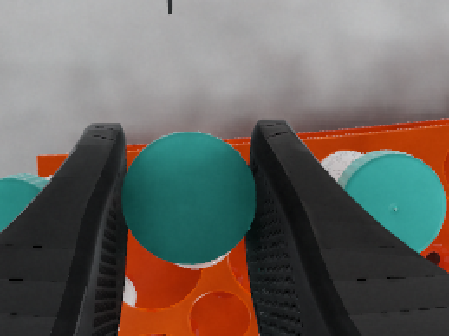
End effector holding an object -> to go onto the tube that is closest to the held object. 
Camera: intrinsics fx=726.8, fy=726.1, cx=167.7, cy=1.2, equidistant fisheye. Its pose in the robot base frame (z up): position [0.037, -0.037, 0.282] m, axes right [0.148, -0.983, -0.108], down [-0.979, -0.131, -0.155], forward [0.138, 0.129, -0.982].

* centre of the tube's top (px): (194, 226)
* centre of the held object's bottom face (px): (187, 194)
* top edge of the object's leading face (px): (187, 131)
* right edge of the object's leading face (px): (251, 194)
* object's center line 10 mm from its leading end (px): (189, 198)
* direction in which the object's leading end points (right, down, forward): [0.00, 0.20, 0.98]
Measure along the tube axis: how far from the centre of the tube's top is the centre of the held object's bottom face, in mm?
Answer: Hard to tell from nearly end-on: roughly 4 to 19 mm. A side view would settle it.
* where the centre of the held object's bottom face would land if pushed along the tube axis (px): (194, 185)
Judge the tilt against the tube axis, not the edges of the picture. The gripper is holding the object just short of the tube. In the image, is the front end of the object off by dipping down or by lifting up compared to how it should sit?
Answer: down
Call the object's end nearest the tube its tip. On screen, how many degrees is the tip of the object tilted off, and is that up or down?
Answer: 3°, down
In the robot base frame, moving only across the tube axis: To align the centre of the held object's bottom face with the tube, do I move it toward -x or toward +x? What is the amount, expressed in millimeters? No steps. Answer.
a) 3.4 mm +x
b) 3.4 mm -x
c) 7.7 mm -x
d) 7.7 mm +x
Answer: c
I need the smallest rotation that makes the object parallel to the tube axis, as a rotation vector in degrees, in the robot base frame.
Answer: [-6, -4, 0]
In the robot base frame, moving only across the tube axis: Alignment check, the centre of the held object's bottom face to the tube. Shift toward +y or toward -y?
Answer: -y
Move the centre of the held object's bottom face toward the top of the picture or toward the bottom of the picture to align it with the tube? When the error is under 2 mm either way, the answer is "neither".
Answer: down
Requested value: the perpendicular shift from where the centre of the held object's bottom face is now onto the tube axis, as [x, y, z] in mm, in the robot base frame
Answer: [-7.7, -1.1, 0.0]
